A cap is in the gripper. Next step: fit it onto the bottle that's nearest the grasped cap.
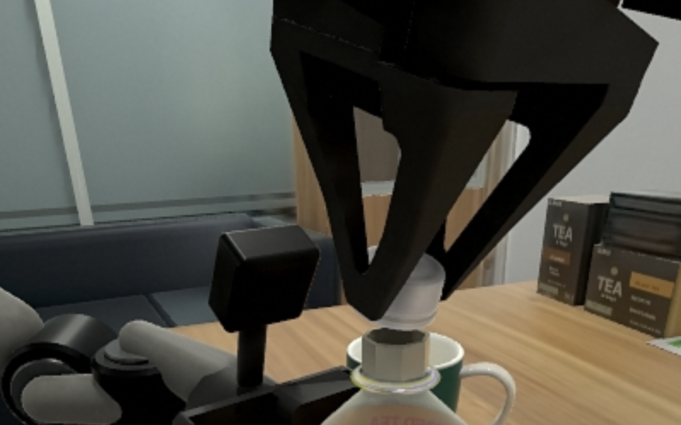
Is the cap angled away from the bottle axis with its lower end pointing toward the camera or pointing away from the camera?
Away
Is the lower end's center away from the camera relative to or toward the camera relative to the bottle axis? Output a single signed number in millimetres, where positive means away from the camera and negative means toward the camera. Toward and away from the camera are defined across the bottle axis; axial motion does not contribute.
-1.1
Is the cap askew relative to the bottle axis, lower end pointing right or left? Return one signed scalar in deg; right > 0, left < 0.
-12
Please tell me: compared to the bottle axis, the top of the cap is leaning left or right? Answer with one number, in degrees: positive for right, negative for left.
+12
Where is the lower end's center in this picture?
[392, 305]
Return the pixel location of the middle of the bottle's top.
[396, 335]
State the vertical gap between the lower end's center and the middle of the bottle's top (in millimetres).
10.9 mm
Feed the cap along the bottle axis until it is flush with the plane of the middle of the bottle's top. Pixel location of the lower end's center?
[391, 336]
